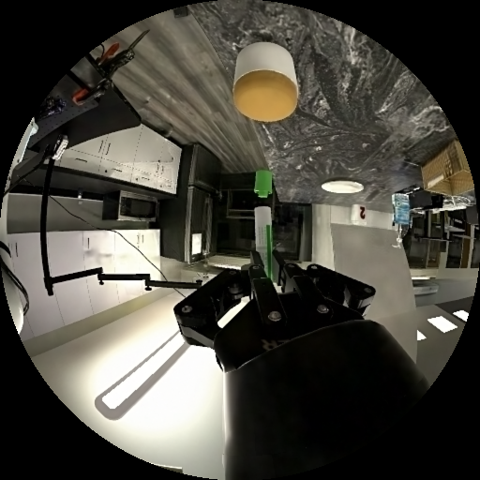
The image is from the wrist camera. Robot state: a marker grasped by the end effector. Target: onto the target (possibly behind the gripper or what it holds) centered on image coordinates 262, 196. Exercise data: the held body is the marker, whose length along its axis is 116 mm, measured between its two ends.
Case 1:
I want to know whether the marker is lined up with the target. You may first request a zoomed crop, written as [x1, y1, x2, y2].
[220, 170, 320, 270]
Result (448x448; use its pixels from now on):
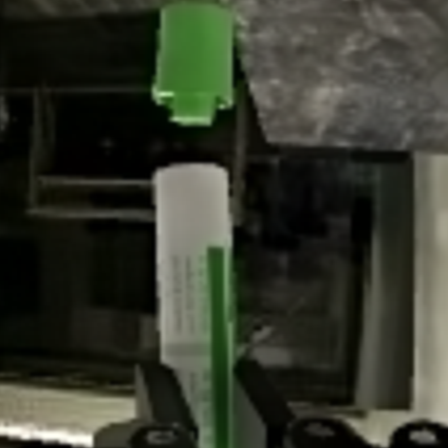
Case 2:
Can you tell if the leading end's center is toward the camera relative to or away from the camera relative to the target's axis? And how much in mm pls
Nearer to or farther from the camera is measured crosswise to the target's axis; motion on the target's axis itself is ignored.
Can't tell exactly from this view: somewhere between 15.0 mm toward and 6.0 mm away. A closer look or another angle would help.
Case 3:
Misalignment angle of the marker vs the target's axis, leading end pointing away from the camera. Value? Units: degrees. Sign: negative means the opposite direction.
7.0
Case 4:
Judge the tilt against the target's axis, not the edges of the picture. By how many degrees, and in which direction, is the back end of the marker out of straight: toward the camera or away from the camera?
7.0°, toward the camera
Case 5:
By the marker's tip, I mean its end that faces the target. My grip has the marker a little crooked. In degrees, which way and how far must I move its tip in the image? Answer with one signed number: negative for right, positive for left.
-5.9°
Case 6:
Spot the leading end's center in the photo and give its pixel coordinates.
(190, 171)
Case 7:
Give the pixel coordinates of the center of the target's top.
(192, 121)
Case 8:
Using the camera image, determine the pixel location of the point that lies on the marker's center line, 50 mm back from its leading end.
(199, 386)
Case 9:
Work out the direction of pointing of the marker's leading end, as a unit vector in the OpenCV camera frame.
[-0.03, -1.00, 0.06]
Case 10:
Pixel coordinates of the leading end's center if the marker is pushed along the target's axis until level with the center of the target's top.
(193, 123)
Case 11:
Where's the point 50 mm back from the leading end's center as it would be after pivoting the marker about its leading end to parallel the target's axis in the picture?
(177, 383)
